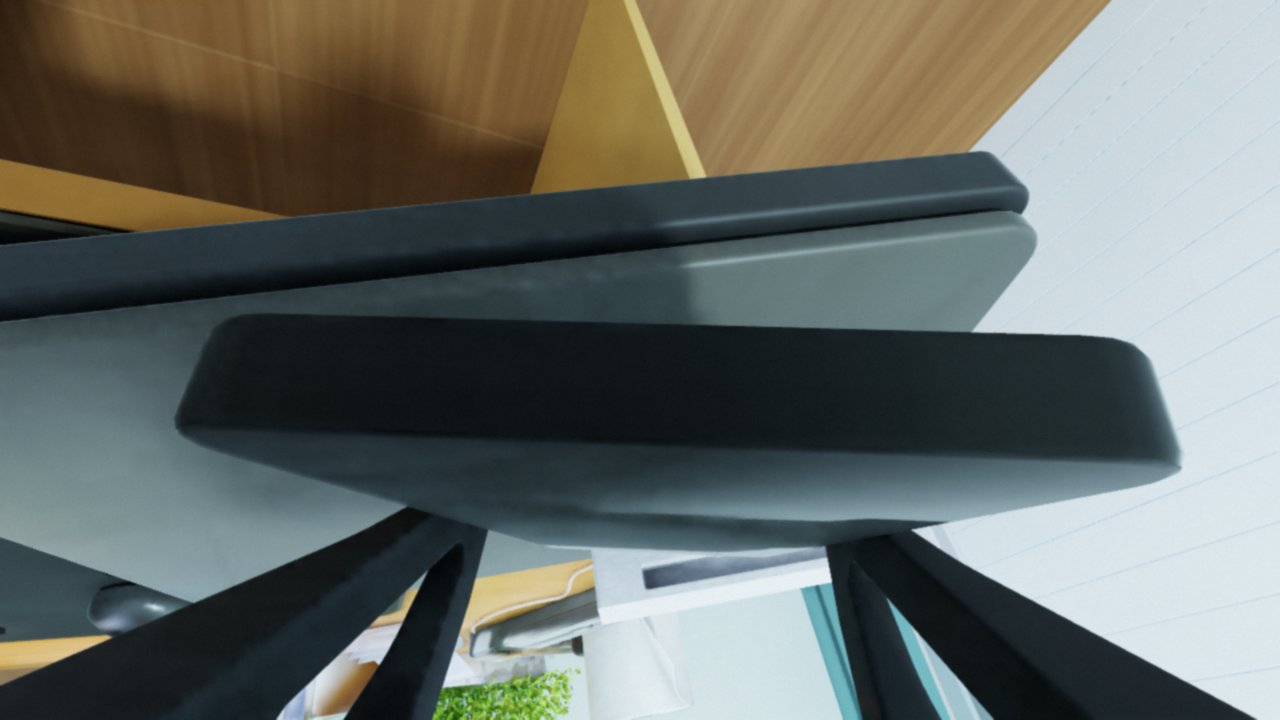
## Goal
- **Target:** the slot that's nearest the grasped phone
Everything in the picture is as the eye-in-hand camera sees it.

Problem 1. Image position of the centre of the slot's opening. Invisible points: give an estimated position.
(738, 559)

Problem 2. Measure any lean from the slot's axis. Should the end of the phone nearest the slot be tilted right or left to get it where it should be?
right

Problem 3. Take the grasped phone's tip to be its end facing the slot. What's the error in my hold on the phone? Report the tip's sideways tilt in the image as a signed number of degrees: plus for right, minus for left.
-3.5°

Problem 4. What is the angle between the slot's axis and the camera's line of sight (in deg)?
18.8

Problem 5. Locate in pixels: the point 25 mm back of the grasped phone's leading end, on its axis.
(657, 533)

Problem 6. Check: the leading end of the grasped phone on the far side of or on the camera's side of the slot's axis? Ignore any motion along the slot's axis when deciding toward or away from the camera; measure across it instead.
Camera's side

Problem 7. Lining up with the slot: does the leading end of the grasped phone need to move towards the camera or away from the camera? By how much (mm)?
11.4 mm away

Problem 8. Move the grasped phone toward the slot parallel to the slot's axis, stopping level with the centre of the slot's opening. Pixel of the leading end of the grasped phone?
(655, 560)

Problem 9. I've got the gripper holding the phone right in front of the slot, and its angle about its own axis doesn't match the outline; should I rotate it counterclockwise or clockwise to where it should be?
Rotate it 12.4° counterclockwise.

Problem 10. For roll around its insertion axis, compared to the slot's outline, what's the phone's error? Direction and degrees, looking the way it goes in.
Clockwise 12.4°

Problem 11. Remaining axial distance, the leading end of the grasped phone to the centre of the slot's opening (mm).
25.9 mm

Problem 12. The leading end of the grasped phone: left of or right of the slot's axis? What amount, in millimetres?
30.6 mm left

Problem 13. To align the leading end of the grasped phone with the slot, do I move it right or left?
Right

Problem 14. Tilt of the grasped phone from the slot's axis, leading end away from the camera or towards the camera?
Away

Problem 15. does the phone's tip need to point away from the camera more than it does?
no
